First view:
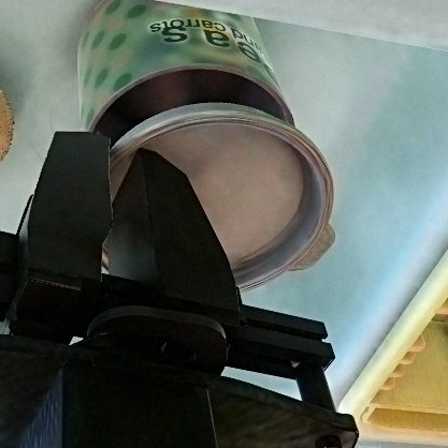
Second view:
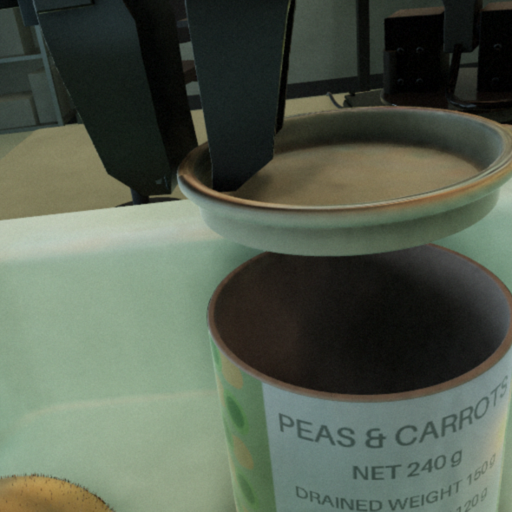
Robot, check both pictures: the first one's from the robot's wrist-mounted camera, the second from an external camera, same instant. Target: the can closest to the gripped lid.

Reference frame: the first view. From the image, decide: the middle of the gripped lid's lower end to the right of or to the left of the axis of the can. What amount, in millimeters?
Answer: Right, 1.4 mm
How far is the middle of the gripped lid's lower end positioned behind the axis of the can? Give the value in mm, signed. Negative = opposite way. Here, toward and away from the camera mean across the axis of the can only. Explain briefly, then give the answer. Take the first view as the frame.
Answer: The first view: leading end at [202, 192], can at [189, 155]
The second view: leading end at [341, 190], can at [354, 298]
Let g be the gap along the axis, d the offset away from the first view's camera, and s the offset to the right in the first view
s ≈ 1.4 mm
In the first view it looks 10.5 mm out along the axis: 0.65 g + 0.76 d = 10.5
In the second view it looks 21.7 mm out along the axis: 0.85 g - 0.44 d + 0.3 s = 21.7
Solving: g = 22.3 mm, d = -5.3 mm
So: -5.3
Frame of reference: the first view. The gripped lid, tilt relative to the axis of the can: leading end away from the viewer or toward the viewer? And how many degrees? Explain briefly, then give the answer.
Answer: Leading end at [202, 192]
10 mm back along its center line: [208, 218]
If it were straight, that would be at [208, 218]
The difference has a component of 0.6 px toward the viewer
At about 2.77 px/mm, that's 0.6 / 2.77 = 0.2 mm
Its back end leans asin(0.2 / 10) = 1° that way, so its leading end points away from the viewer
So: Away, 1 degree
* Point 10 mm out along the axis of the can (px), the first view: [194, 177]
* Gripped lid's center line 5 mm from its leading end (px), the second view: [340, 167]
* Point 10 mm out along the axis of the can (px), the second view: [352, 256]
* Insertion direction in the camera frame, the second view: [0.12, 0.90, 0.42]
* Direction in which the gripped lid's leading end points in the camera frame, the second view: [0.13, 0.90, 0.41]
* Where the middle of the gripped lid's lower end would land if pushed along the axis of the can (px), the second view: [345, 285]
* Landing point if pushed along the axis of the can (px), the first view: [191, 140]
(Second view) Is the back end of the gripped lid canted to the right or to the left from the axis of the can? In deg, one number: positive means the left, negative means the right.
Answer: 1
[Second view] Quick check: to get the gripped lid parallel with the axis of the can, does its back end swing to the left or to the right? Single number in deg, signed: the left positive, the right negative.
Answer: -1
